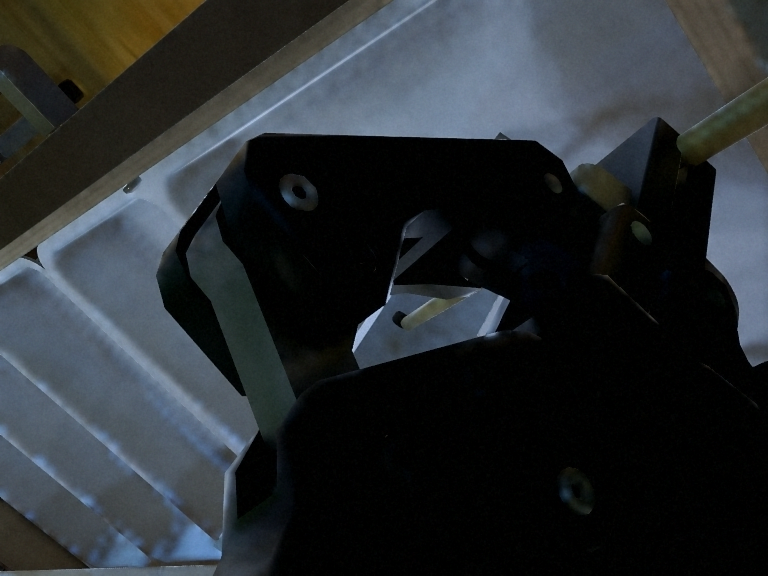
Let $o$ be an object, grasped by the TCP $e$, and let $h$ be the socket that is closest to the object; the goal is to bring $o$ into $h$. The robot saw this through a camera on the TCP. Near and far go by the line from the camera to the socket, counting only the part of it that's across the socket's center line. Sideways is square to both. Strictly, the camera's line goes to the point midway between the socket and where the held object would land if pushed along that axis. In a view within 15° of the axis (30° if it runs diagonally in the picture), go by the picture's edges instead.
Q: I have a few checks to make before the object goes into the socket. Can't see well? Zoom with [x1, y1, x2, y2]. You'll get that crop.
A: [380, 270, 480, 370]
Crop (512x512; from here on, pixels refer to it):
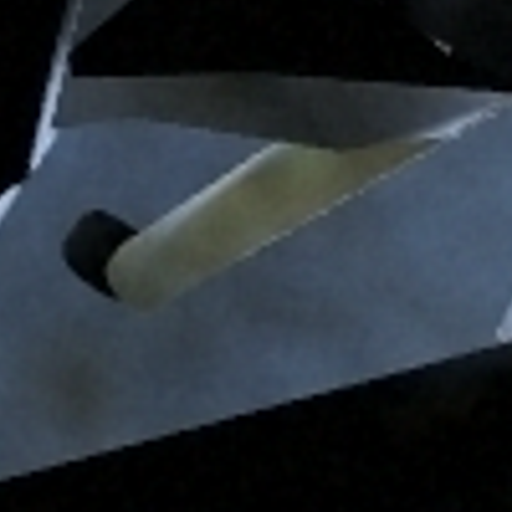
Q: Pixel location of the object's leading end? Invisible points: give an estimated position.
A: (139, 276)
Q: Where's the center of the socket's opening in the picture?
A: (109, 255)
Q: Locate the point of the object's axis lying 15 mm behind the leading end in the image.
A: (264, 198)
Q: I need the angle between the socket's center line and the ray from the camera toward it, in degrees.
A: 39 degrees
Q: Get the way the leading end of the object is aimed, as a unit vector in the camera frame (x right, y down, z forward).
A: [-0.46, 0.33, 0.83]
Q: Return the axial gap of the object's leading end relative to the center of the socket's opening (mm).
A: 5 mm
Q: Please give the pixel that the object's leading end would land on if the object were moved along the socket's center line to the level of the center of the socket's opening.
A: (108, 311)
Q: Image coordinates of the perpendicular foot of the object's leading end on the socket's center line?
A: (139, 219)
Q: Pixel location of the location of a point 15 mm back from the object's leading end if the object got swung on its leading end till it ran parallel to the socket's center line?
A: (246, 152)
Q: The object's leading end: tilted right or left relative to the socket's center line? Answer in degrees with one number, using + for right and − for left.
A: -10
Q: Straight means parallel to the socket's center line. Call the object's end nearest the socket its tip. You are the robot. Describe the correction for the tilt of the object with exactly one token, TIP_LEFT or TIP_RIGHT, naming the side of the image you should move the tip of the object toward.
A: TIP_RIGHT
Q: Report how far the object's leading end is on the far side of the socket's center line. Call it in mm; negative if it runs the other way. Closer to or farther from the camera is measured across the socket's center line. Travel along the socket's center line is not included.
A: -3
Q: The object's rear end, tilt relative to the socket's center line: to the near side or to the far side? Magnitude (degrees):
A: Near side, 6 degrees
